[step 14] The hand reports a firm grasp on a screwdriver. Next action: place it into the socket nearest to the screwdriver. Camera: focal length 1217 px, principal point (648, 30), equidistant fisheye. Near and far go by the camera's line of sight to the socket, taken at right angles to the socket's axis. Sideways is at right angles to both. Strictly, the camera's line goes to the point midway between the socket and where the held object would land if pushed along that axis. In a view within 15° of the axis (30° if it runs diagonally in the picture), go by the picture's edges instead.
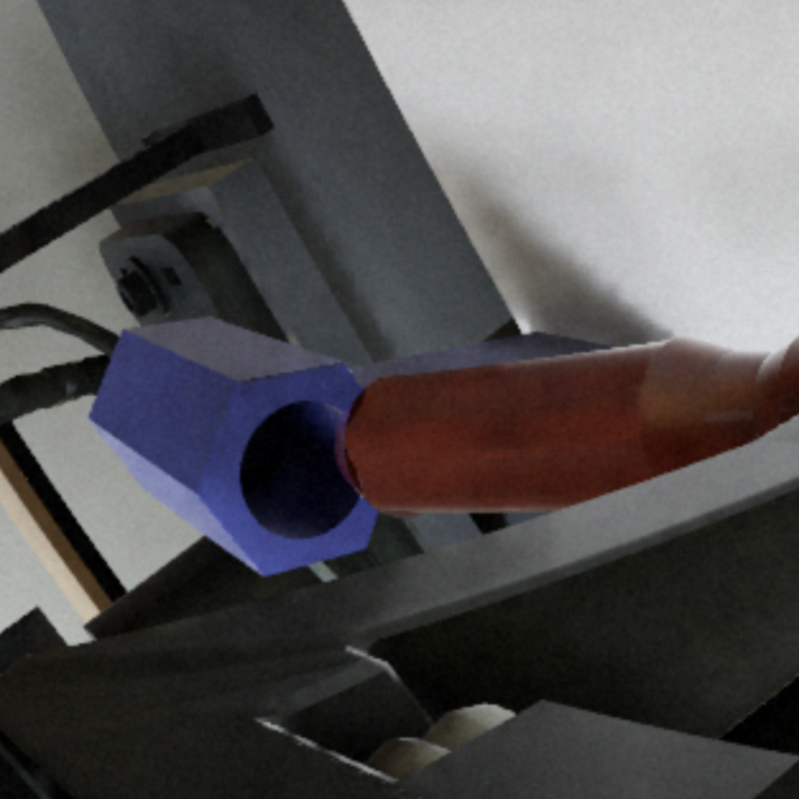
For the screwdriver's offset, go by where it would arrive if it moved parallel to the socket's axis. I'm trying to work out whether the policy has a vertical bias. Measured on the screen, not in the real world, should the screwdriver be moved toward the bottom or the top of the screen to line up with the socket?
Bottom

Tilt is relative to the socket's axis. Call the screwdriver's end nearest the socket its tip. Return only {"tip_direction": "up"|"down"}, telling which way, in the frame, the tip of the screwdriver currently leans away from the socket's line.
{"tip_direction": "down"}

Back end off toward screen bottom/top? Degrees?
Toward screen top, 16°

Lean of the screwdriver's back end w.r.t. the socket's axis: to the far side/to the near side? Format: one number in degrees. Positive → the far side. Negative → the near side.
2

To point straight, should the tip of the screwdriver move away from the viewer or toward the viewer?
away
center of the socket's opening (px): (305, 470)
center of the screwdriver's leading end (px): (366, 447)
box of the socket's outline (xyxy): [240, 400, 367, 539]
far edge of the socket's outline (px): (361, 495)
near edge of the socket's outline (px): (247, 443)
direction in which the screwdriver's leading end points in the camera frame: [-0.78, 0.27, 0.56]
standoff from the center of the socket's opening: 11.3 mm
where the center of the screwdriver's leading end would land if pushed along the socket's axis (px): (316, 426)
